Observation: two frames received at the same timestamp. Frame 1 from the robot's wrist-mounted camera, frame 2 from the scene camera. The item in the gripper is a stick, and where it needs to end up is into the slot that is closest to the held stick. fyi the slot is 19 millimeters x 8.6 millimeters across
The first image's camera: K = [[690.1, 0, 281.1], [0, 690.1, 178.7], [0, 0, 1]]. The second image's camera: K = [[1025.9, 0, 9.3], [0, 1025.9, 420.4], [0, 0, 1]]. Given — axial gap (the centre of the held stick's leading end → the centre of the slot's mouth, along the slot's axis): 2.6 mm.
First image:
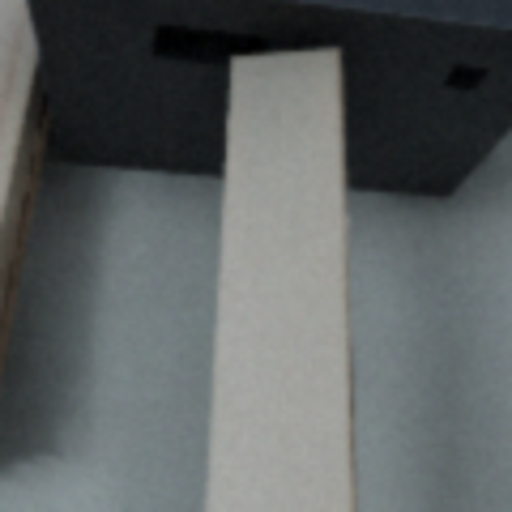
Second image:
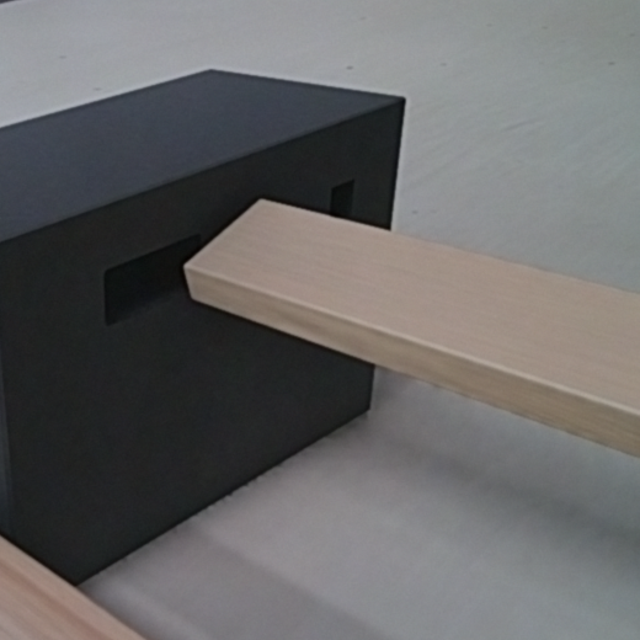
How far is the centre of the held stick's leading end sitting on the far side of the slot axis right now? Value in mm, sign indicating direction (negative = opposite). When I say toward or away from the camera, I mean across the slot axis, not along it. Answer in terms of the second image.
9.6
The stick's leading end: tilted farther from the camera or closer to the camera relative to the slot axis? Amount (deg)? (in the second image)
0°
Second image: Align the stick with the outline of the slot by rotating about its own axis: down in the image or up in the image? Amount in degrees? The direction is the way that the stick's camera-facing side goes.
19° up
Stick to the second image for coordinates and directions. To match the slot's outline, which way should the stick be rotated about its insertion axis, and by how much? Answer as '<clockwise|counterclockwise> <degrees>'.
clockwise 19
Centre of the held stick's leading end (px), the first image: (287, 62)
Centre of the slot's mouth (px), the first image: (212, 48)
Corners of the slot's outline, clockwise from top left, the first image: (153, 23), (276, 38), (267, 70), (152, 57)
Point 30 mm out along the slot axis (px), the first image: (201, 219)
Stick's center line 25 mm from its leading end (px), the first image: (285, 205)
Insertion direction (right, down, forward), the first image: [0.01, -0.89, 0.46]
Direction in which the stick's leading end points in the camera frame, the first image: [0.02, -0.89, 0.46]
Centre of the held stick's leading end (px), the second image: (225, 248)
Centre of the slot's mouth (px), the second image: (154, 279)
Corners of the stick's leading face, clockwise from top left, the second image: (181, 264), (259, 196), (267, 232), (191, 300)
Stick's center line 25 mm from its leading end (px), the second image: (379, 294)
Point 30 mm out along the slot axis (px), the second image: (337, 344)
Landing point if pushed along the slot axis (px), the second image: (212, 244)
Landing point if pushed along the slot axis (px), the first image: (287, 50)
